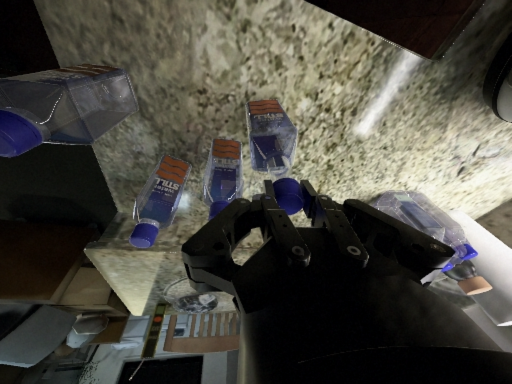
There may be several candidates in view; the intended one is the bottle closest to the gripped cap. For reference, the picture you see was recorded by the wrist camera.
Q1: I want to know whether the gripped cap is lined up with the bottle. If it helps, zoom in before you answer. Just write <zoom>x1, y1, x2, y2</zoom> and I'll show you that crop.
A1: <zoom>230, 130, 330, 230</zoom>
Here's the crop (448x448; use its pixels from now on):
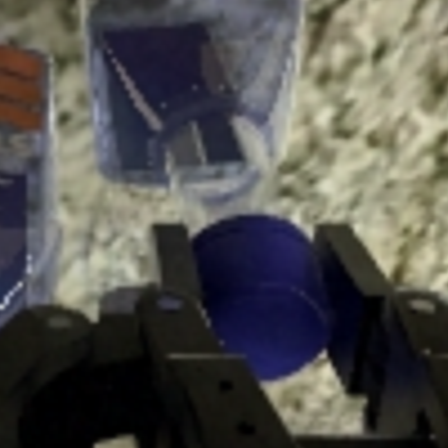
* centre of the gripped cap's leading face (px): [245, 268]
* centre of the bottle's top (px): [229, 203]
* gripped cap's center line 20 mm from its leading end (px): [257, 334]
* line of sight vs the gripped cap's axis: 44.0°
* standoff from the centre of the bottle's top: 16 mm
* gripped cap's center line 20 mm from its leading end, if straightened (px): [265, 331]
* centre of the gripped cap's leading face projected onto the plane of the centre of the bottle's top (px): [232, 225]

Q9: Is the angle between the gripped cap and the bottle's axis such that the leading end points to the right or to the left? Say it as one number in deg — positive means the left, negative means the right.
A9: -5.0

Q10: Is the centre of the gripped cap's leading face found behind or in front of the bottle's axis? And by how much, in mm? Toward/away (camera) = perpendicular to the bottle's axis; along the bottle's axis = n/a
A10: behind, 7 mm

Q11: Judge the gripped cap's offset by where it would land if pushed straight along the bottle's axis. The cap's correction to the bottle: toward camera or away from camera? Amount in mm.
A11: Toward camera, 7 mm.
